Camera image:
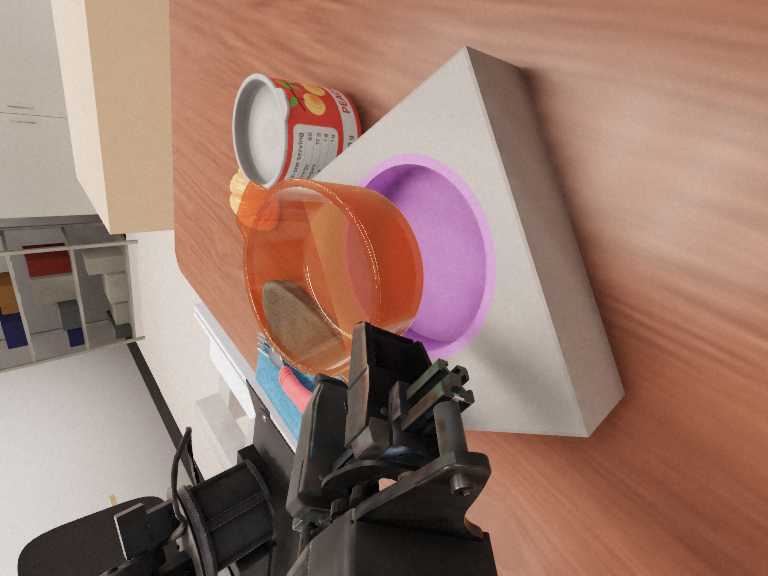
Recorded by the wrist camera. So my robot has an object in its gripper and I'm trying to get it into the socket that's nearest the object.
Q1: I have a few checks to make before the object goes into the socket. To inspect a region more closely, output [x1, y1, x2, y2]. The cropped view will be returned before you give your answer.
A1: [230, 100, 610, 480]
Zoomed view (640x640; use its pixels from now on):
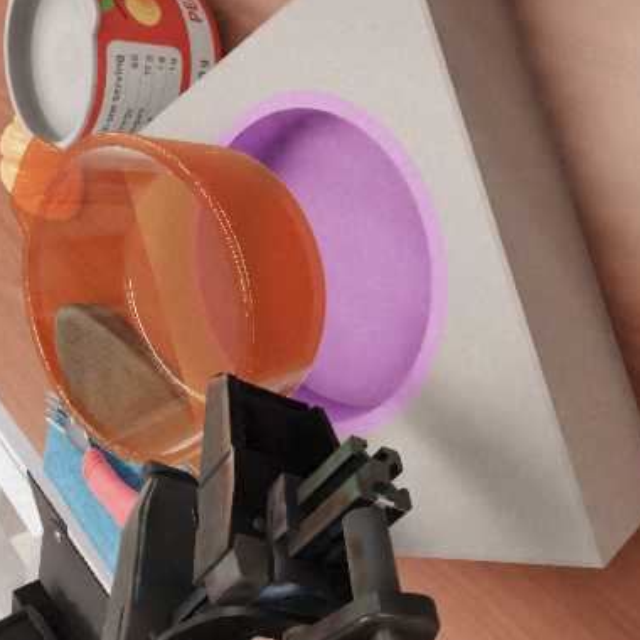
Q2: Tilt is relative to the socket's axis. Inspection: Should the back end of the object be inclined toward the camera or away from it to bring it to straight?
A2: The back end should be inclined 8° away from the camera.
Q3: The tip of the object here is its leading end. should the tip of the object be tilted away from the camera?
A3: no
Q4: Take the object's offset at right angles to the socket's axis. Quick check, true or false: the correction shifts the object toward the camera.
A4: True
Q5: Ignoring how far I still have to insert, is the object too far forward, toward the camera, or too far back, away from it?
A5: It's too far back.
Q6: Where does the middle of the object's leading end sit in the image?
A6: (215, 285)
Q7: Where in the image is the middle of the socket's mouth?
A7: (294, 271)
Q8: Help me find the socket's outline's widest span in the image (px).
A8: 318 px
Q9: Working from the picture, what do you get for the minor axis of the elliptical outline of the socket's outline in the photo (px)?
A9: 230 px
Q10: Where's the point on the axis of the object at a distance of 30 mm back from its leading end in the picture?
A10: (140, 301)
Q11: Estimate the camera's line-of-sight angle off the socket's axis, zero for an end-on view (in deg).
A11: 44 degrees
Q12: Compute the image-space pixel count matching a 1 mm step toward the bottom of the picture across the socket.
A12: 3.6
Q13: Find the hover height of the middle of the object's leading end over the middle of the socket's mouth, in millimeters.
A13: 6 mm
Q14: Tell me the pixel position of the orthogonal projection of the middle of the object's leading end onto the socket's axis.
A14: (280, 274)
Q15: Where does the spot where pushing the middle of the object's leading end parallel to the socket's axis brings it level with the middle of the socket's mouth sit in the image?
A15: (230, 282)
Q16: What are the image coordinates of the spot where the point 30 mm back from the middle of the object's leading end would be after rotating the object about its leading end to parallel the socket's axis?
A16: (131, 301)
